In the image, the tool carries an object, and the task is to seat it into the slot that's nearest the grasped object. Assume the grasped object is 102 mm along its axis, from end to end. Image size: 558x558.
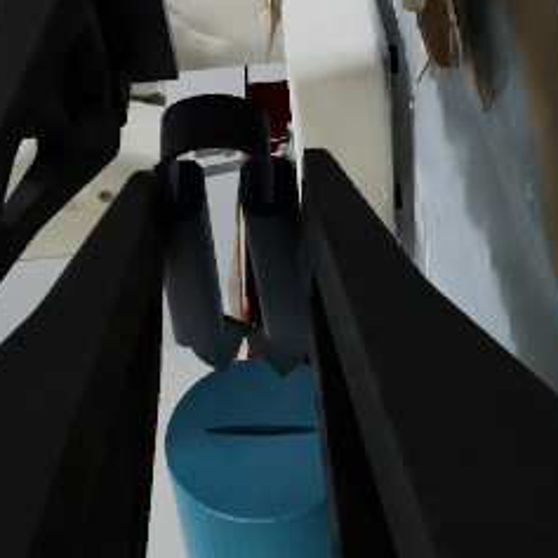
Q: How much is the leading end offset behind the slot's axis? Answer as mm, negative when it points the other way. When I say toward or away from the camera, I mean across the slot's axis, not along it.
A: +1

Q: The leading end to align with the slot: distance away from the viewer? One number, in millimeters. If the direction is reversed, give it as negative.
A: -1

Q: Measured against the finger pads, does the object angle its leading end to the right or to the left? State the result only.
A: right

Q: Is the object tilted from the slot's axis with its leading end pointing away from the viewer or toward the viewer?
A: away
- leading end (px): (253, 375)
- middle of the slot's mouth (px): (261, 430)
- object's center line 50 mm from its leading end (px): (239, 289)
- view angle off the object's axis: 15°
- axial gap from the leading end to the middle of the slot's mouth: 14 mm
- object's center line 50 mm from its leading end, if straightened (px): (224, 164)
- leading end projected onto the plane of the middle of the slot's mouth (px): (260, 427)
